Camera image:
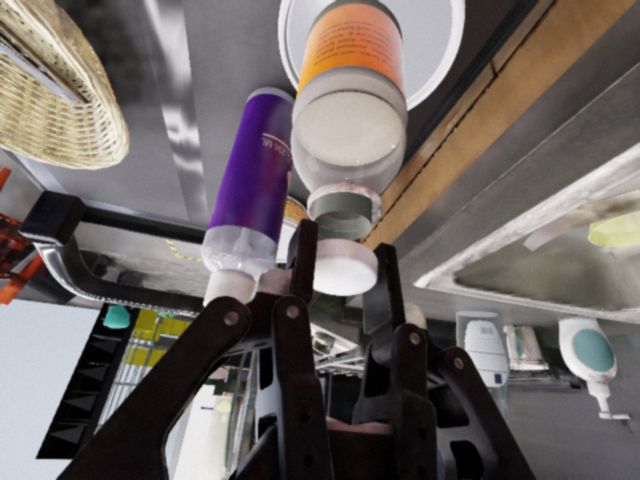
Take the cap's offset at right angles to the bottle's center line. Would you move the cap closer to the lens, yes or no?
Yes
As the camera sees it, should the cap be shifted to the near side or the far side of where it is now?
the near side
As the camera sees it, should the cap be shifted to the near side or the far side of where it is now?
the near side
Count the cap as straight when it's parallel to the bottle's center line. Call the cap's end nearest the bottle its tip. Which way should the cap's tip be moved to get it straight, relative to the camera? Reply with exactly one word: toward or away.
toward
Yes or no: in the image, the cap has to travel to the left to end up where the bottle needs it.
No
